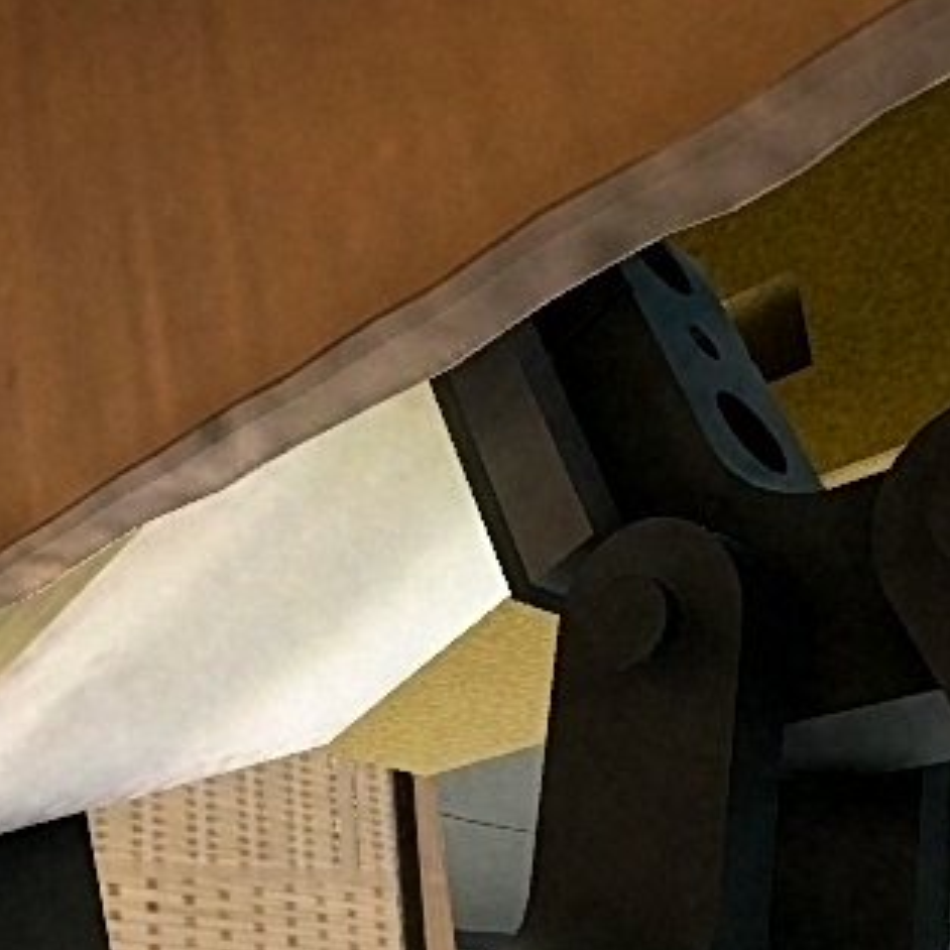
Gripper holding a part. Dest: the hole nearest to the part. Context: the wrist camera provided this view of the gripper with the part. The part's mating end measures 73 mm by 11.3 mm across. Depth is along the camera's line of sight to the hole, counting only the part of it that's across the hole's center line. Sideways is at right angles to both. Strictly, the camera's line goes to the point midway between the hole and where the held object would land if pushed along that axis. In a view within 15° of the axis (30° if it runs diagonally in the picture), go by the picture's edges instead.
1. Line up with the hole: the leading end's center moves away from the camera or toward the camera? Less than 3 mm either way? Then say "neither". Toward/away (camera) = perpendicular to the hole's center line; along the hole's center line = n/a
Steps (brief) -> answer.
Leading end at (497,546), hole at (527,438)
Gap along the axis ≈ 7.3 mm
Pushed straight in, it lands at (533,562)
Its miss has a component of 60.9 px toward the camera
Scale that way ≈ 6.26 px/mm
Offset = 60.9 / 6.26 = 9.7 mm
Answer: away
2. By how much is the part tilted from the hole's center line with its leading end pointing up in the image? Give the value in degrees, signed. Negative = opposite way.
+14
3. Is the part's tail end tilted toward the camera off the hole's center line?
yes
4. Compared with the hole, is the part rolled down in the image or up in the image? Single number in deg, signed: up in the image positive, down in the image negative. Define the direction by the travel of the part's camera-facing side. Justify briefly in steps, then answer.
Across its leading end, its midline runs from (472,508) to (521,584)
Matched to the hole, that would run from (483,501) to (510,591)
So it's rolled about 18° up in the image
Answer: +18
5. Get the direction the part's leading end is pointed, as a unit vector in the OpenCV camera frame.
[0.59, -0.09, 0.80]
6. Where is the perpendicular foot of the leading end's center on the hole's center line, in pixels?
(490,419)
